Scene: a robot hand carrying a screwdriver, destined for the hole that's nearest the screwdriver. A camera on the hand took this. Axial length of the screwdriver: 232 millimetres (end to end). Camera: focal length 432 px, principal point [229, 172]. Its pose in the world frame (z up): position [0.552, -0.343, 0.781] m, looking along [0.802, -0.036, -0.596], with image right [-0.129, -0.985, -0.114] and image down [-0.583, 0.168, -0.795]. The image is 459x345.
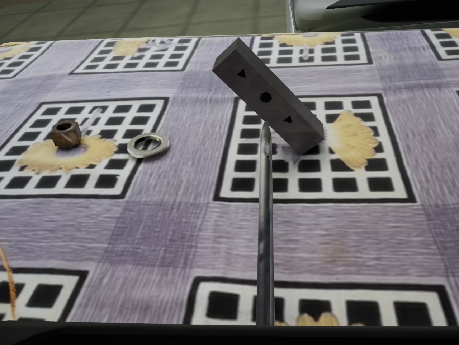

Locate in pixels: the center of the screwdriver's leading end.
[266, 123]
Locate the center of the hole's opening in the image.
[265, 97]
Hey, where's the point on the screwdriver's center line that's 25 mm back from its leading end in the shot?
[265, 147]
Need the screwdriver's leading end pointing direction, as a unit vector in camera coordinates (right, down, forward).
[0.08, -0.60, 0.79]
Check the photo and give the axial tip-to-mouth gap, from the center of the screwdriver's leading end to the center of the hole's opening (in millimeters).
26
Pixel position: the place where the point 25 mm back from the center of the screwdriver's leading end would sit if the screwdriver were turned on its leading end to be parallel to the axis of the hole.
[263, 147]
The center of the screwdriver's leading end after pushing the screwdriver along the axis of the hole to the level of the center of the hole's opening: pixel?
[268, 101]
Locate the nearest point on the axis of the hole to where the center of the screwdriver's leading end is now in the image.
[263, 118]
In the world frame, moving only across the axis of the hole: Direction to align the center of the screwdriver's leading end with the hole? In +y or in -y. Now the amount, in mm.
1 mm +y
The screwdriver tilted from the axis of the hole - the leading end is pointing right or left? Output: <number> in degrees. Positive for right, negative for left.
-2
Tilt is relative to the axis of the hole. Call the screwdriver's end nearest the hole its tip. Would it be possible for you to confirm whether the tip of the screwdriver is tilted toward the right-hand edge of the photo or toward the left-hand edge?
It is tilted toward the left-hand edge.
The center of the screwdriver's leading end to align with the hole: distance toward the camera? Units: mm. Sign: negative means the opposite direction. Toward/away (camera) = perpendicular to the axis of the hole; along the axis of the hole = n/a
2
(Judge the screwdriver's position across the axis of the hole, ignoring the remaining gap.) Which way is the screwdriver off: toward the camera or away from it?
Away from the camera, 2 mm.
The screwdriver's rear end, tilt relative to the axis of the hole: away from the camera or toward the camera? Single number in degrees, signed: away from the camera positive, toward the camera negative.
-1
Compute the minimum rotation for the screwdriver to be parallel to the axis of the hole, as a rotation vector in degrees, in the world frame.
[0, 0, -2]
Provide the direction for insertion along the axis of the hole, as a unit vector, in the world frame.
[0.97, -0.25, 0.00]
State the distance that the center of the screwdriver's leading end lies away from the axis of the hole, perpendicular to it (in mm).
3
